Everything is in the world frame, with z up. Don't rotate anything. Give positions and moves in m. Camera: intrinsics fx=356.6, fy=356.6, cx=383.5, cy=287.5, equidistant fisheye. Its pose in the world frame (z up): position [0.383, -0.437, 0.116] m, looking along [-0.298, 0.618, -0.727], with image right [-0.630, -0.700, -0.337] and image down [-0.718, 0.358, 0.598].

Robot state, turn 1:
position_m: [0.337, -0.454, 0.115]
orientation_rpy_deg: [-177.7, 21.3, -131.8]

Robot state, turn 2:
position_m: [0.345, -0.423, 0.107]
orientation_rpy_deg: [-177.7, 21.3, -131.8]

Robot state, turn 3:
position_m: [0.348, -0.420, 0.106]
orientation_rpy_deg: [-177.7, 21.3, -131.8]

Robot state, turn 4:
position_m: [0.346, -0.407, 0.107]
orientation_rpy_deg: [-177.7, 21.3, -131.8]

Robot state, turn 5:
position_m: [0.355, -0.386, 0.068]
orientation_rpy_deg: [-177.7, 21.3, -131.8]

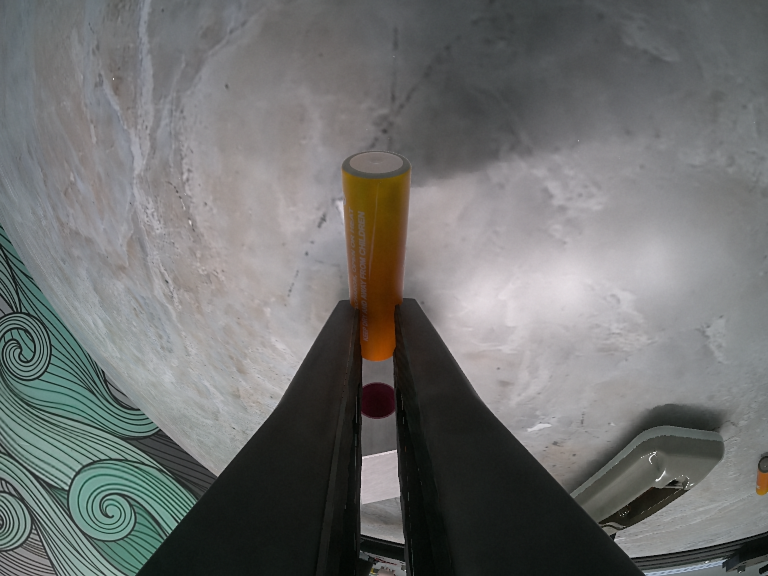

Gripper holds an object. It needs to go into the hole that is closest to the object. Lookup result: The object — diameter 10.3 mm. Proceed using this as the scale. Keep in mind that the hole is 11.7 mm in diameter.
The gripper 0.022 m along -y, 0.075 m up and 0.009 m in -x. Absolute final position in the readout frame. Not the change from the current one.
[0.346, -0.408, 0.143]
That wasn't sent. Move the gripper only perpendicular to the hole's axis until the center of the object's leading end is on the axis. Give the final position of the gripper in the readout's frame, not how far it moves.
[0.356, -0.385, 0.066]
